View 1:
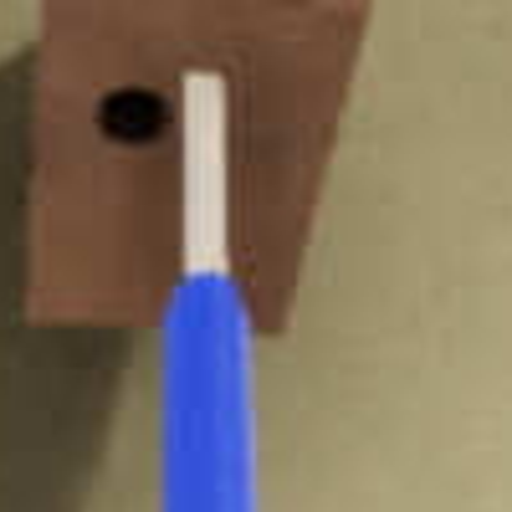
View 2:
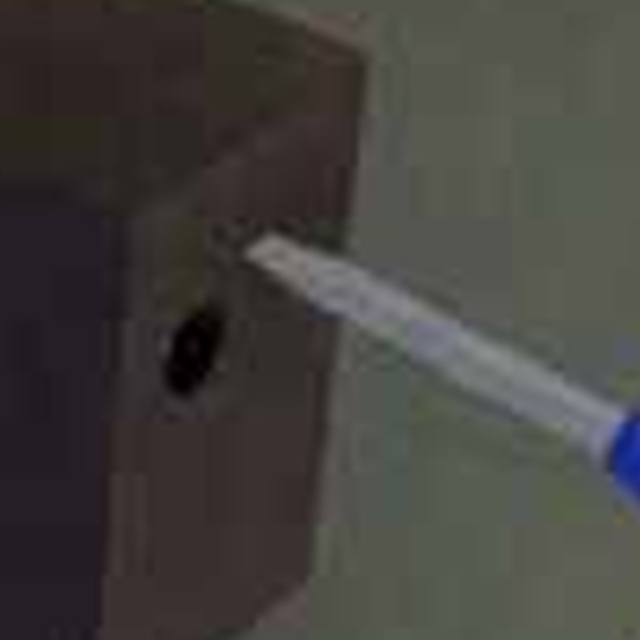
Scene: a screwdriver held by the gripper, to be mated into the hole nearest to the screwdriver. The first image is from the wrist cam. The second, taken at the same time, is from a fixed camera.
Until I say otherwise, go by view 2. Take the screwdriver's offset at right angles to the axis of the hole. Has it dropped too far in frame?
No
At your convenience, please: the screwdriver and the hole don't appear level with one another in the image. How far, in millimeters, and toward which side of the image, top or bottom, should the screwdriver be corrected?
Toward the bottom, 7.7 mm
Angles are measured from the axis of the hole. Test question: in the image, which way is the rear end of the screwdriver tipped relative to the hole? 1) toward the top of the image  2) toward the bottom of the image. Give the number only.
2
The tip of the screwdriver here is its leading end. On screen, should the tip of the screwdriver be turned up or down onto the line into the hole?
down
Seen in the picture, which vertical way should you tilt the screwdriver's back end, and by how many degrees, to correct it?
Up, 5°
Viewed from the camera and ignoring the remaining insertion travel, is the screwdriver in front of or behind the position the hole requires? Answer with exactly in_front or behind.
behind
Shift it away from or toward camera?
Toward
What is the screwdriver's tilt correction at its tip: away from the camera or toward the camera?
The tip needs 4° away from the camera.
